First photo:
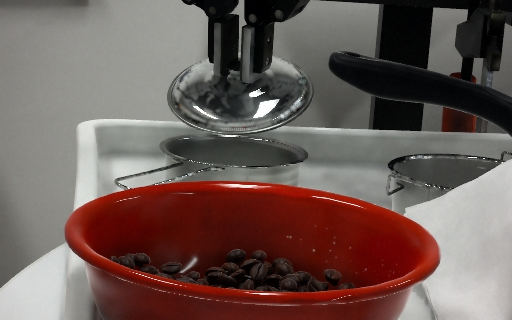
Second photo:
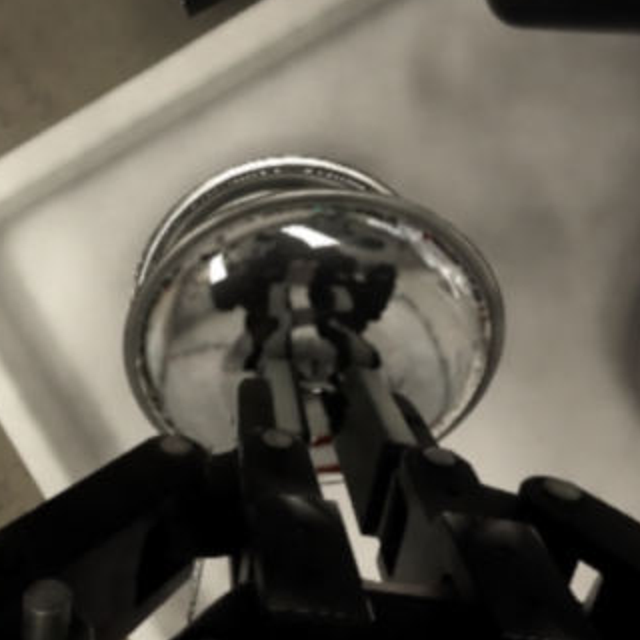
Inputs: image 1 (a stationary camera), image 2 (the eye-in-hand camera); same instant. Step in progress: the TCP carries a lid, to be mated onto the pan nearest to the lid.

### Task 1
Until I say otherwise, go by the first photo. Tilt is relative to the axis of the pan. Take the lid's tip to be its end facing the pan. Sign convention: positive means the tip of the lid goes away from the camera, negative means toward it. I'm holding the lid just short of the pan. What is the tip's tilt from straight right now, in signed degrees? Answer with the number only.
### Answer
24
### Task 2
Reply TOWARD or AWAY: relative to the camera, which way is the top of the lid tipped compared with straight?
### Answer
TOWARD
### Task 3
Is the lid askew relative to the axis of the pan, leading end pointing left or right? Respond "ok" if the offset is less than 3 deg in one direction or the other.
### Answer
Right
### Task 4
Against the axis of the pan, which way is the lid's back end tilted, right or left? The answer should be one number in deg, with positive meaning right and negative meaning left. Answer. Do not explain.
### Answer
-6
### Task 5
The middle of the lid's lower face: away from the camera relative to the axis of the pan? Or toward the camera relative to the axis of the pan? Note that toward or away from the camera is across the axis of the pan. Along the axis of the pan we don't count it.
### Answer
Toward
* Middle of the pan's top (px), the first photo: (233, 148)
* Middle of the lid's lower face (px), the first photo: (240, 94)
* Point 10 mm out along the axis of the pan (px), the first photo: (234, 134)
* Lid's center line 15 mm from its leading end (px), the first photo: (239, 74)
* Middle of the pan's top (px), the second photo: (285, 318)
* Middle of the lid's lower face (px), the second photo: (305, 356)
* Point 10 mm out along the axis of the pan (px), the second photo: (286, 324)
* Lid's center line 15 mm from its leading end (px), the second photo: (312, 394)
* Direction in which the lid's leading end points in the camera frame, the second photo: [0.08, -0.59, 0.80]
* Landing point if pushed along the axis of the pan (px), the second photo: (295, 329)
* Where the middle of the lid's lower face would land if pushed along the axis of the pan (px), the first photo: (236, 150)
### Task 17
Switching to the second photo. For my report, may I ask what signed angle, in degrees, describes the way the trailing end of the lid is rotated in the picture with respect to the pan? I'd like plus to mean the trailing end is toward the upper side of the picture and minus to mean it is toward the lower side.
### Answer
-24°
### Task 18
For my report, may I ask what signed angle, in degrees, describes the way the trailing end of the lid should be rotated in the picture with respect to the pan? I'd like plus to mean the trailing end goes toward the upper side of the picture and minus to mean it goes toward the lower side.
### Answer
+24°
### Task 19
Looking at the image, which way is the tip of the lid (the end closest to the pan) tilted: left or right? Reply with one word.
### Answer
left
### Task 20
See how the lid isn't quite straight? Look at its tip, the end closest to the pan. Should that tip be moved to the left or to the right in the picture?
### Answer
Right
